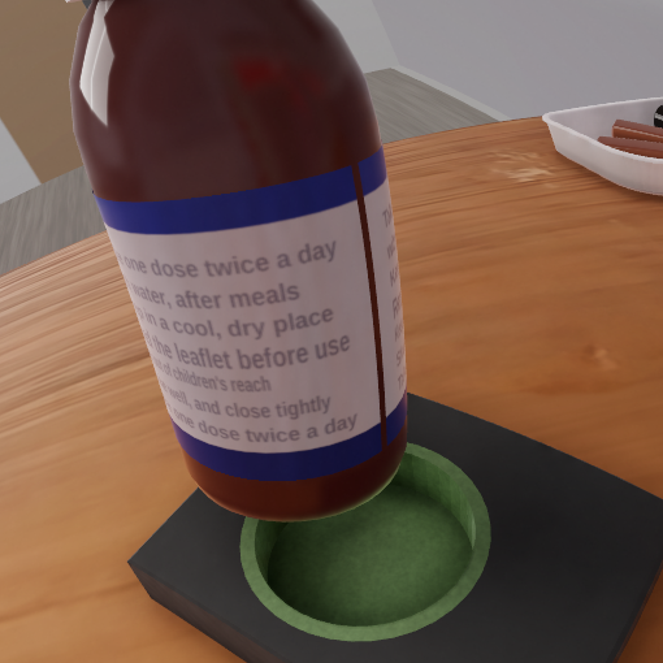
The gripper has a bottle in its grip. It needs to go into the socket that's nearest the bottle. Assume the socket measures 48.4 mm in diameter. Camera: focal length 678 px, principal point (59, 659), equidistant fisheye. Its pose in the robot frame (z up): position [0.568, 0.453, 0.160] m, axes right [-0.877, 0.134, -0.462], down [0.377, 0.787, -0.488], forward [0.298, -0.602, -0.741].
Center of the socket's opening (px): (363, 528)
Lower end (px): (296, 453)
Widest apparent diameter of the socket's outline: 221 px
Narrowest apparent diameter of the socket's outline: 176 px
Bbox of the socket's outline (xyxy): [254, 448, 475, 625]
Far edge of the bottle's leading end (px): (281, 396)
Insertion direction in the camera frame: [0.46, 0.49, 0.74]
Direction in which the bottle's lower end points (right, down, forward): [0.34, 0.57, 0.74]
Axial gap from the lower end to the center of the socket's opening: 18 mm
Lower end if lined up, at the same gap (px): (350, 467)
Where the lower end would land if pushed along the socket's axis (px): (314, 512)
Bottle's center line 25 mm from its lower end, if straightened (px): (263, 354)

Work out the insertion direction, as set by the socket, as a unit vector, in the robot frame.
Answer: [0.00, 0.00, -1.00]

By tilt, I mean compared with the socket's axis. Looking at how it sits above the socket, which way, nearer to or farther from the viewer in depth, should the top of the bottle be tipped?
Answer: Toward the viewer

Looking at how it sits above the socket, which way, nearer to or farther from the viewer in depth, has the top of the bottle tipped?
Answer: Away from the viewer

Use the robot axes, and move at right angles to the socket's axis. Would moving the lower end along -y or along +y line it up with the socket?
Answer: +y

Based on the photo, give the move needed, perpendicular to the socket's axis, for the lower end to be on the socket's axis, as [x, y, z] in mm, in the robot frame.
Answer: [-7.7, 9.6, 0.0]

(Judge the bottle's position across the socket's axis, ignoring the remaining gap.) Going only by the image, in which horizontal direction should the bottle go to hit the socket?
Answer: Rightward

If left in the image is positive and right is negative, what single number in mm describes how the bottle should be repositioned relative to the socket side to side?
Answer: -10 mm

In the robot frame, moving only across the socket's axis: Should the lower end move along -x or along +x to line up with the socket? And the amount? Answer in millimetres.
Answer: 8 mm -x

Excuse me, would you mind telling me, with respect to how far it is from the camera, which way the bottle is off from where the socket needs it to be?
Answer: Too far from the camera

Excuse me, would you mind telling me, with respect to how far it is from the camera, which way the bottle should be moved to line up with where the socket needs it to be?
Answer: Nearer the camera

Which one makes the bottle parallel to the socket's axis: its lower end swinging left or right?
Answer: Right

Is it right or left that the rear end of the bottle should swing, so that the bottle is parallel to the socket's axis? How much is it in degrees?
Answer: 7 degrees left
